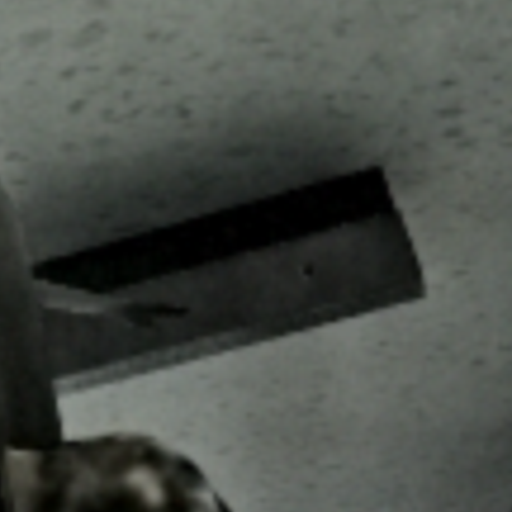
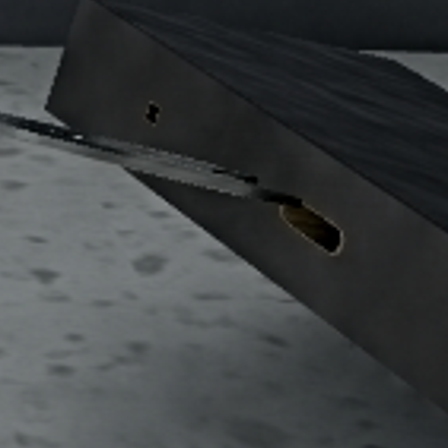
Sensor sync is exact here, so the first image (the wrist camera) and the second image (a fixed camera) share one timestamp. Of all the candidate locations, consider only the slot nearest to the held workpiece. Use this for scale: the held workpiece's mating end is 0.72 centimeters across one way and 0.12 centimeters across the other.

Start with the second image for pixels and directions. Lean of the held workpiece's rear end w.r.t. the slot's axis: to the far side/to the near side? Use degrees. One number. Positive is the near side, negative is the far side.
2

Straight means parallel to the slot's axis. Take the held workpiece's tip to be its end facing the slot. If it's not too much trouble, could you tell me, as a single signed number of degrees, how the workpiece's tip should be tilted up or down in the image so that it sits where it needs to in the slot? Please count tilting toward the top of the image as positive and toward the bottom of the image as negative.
+3°

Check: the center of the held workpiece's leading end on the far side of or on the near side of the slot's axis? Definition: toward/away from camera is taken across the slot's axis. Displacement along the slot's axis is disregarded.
far side

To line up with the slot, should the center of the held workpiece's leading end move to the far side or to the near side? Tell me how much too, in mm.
near side, 2 mm

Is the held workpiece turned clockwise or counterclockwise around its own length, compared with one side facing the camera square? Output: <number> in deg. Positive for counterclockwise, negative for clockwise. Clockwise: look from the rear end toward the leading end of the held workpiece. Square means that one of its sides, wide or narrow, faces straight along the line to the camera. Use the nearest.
-7

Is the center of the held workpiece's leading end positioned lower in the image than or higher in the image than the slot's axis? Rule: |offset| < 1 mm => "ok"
higher

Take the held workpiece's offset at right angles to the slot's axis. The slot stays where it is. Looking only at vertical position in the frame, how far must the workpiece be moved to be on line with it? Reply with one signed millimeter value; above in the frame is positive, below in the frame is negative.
-2 mm
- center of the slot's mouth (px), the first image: (153, 315)
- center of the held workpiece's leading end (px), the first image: (168, 318)
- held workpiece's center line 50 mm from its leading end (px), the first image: (122, 309)
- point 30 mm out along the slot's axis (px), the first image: (125, 298)
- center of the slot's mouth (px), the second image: (311, 224)
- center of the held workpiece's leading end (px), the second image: (276, 192)
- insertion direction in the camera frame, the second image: [0.82, 0.22, 0.52]
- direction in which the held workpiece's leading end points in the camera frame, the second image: [0.80, 0.27, 0.54]
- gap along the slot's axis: 2 mm
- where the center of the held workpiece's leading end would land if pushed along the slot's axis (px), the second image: (300, 196)
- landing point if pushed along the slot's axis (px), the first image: (170, 319)

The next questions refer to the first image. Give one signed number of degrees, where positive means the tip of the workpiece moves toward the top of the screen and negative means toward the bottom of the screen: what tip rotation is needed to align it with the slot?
-3

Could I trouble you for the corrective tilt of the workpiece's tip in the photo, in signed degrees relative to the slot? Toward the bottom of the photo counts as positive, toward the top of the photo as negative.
+3°

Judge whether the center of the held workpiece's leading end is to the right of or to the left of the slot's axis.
right

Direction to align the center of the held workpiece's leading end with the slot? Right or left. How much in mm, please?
left, 3 mm
